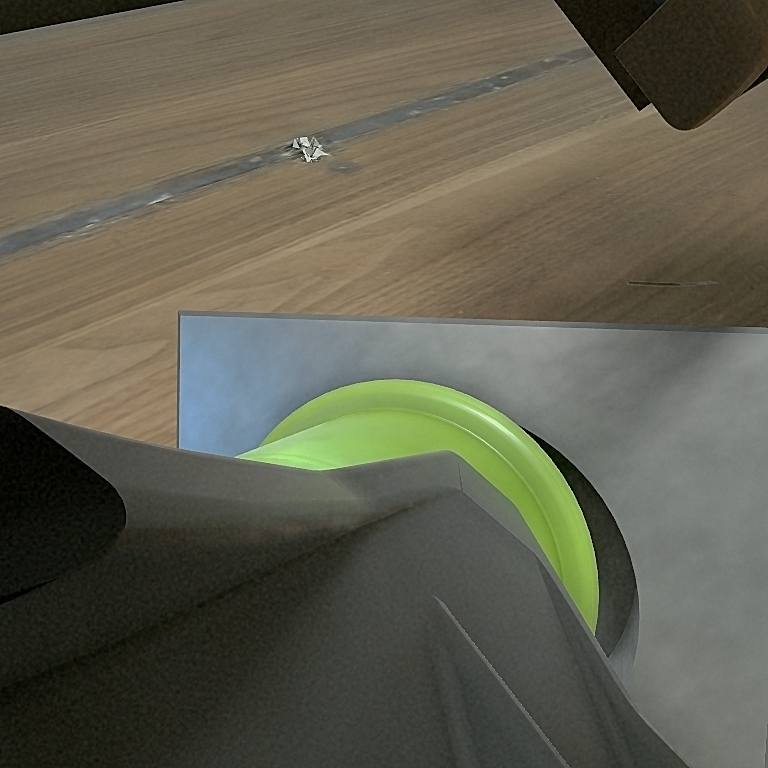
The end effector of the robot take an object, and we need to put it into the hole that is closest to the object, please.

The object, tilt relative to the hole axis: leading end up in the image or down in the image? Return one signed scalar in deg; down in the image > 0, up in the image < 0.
0.4
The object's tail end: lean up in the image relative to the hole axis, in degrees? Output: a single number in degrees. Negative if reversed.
0.4
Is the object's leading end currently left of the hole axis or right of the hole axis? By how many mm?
3.7 mm left
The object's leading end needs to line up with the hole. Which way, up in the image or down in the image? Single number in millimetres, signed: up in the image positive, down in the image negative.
-4.1
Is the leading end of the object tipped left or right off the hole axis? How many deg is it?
5.2 deg right
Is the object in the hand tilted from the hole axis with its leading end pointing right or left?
Right
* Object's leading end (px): [400, 572]
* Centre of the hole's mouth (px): [431, 600]
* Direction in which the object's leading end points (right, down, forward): [0.37, -0.06, 0.93]
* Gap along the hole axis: 2.3 mm
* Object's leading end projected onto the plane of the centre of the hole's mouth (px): [405, 567]
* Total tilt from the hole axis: 5.2 deg
